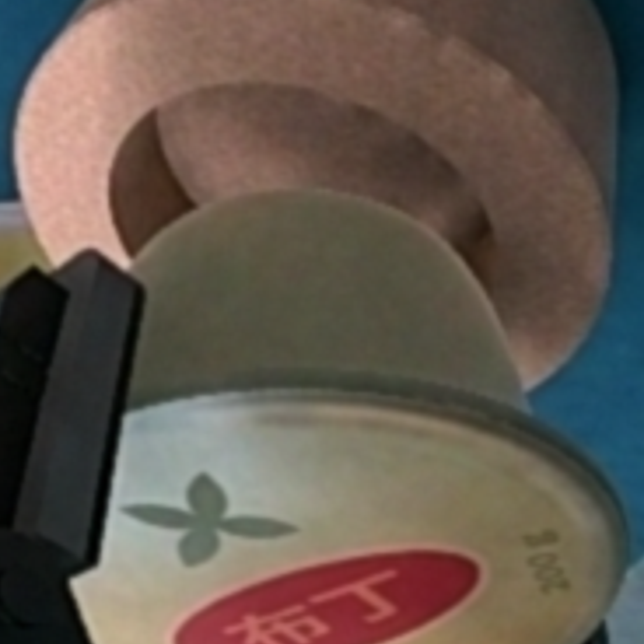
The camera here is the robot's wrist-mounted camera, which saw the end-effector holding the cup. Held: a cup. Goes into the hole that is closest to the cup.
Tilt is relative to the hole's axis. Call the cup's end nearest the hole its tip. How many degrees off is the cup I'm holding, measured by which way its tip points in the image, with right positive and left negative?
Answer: -12°

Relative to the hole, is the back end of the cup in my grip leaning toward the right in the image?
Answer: Yes

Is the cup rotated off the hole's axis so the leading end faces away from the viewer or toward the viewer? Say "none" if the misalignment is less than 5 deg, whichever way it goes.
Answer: away

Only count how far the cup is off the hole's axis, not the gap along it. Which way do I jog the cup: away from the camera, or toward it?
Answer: toward

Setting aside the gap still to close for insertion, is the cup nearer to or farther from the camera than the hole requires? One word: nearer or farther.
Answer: farther

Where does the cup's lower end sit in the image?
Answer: [299, 323]

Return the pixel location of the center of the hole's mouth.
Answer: [296, 244]

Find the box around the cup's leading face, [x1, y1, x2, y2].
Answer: [121, 183, 476, 437]

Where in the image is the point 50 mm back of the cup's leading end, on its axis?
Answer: [305, 603]

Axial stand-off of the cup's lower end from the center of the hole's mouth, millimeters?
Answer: 13 mm

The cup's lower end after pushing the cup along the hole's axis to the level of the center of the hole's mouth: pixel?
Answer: [319, 262]
